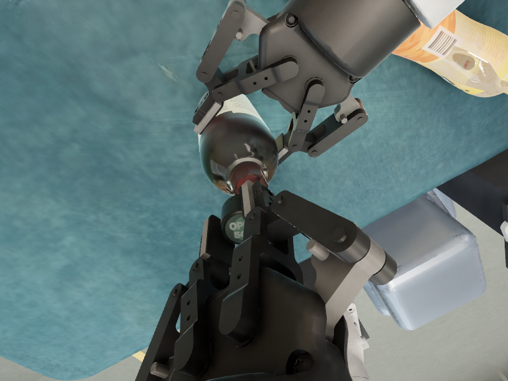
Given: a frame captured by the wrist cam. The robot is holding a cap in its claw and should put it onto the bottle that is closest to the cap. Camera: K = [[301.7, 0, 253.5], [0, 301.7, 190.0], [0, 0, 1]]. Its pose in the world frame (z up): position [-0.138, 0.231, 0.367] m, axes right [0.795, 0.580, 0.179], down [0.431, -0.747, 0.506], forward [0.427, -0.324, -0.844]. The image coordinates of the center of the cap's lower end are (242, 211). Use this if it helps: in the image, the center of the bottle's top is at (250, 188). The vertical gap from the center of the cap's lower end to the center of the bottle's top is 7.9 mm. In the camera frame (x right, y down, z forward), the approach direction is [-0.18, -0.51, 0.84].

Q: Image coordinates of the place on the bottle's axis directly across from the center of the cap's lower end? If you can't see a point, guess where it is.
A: (253, 194)

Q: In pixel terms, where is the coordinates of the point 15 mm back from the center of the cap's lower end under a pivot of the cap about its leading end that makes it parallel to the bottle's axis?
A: (246, 225)

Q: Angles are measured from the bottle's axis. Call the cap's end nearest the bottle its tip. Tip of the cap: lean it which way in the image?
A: Left

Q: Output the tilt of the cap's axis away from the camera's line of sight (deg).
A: 34.9 degrees

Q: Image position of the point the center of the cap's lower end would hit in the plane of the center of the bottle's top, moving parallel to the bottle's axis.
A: (241, 205)

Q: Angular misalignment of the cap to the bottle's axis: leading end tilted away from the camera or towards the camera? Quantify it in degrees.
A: away, 1.4 degrees

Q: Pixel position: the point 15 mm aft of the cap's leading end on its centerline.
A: (243, 225)

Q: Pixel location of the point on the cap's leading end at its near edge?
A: (237, 194)

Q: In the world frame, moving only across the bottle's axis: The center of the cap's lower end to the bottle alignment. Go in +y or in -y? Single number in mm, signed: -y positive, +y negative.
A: -14.7

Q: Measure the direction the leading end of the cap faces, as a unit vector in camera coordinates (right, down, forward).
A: [-0.08, -0.51, 0.86]

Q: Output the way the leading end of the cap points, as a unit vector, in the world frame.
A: [0.08, 0.06, -0.99]

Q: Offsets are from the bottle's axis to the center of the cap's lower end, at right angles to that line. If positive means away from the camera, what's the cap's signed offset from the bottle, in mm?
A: +11.0 mm

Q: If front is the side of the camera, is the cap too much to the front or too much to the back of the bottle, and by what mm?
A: Too much to the back, 11.0 mm.

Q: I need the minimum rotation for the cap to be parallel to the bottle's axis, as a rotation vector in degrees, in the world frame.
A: [-3, 5, 0]

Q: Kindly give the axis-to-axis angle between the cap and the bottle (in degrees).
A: 5.8 degrees
